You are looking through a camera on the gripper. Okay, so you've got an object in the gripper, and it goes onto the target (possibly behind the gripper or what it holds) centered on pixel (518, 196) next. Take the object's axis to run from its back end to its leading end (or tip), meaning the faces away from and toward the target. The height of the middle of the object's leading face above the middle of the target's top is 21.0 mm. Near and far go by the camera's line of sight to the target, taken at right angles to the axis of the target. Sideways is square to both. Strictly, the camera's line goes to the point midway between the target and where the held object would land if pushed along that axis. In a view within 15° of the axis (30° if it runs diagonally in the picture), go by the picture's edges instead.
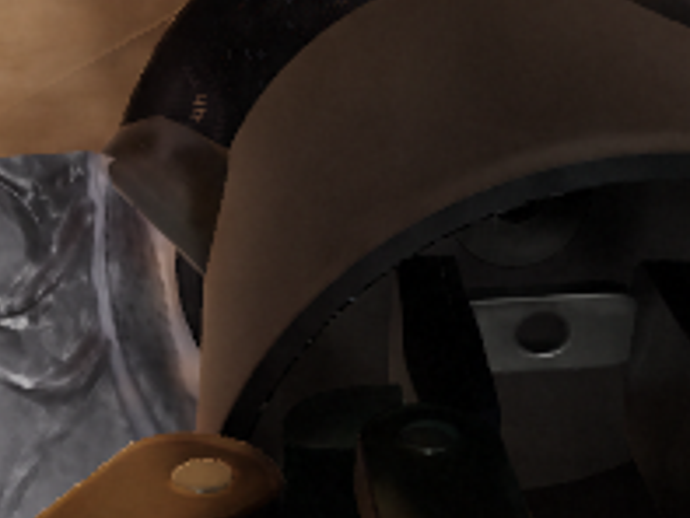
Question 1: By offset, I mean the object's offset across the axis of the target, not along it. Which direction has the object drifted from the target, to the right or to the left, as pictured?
It has drifted to the left.
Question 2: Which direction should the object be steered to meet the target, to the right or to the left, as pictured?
It should be steered to the right.
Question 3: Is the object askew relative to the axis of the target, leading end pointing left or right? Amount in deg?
right, 3 deg
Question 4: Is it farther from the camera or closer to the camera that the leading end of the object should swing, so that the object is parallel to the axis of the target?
farther
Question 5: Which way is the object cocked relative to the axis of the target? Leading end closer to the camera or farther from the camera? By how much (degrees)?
closer, 5 deg
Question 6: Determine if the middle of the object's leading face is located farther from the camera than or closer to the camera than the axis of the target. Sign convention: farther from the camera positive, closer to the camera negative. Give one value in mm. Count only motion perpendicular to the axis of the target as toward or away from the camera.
5.2
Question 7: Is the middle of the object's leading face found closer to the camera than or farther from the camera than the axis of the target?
farther
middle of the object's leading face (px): [537, 319]
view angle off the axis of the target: 25 deg
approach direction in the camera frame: [-0.01, -0.26, 0.97]
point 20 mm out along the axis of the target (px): [549, 265]
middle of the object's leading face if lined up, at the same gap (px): [551, 269]
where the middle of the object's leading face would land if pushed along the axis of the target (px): [506, 242]
